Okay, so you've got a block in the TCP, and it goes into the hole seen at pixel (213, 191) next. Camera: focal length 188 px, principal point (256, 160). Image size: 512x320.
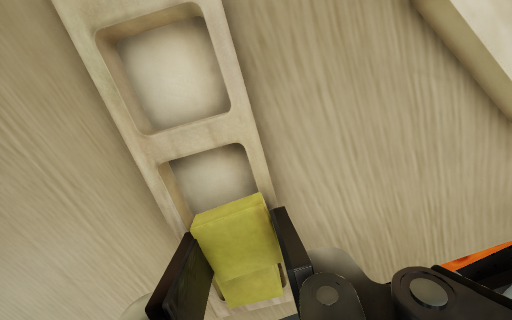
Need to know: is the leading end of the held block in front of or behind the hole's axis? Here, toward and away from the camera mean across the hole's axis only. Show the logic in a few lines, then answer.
Leading end at (240, 229), hole at (213, 191)
Gap along the axis ≈ 4.2 mm
Pushed straight in, it lands at (240, 223)
Its miss has a component of 28.3 px away from the viewer
Scale that way ≈ 1.83 px/mm
Offset = 28.3 / 1.83 = 15.5 mm
Answer: behind

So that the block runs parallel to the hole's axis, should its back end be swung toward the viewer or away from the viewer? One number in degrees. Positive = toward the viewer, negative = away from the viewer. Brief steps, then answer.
Leading end at (240, 229)
10 mm back along its center line: (240, 245)
If it were straight, that would be at (239, 245)
The difference has a component of 0.1 px toward the viewer
At about 1.93 px/mm, that's 0.1 / 1.93 = 0.1 mm
Its back end leans asin(0.1 / 10) = 1° that way, so its leading end points away from the viewer
Answer: -1

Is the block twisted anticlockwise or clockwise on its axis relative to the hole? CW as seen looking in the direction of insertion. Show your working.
Across its leading end, its midline runs from (209, 240) to (271, 218)
Matched to the hole, that would run from (208, 238) to (272, 220)
So it's rolled about 5° anticlockwise
Answer: anticlockwise

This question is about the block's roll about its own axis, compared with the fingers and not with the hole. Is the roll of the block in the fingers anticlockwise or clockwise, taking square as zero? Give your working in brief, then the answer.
Across its leading end, its midline runs from (209, 240) to (271, 218)
Square in the fingers, that would run from (208, 238) to (272, 221)
So it's rolled about 5° anticlockwise
Answer: anticlockwise

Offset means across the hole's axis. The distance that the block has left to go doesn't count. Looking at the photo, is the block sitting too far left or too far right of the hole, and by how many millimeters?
Too far right, 15.1 mm

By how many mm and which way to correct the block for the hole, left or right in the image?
15.1 mm left

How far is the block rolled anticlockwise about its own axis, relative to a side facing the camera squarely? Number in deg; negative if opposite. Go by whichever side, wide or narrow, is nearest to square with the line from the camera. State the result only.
22
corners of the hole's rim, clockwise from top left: (154, 164), (243, 140), (265, 215), (188, 235)
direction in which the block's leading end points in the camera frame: [-0.07, -0.32, 0.94]
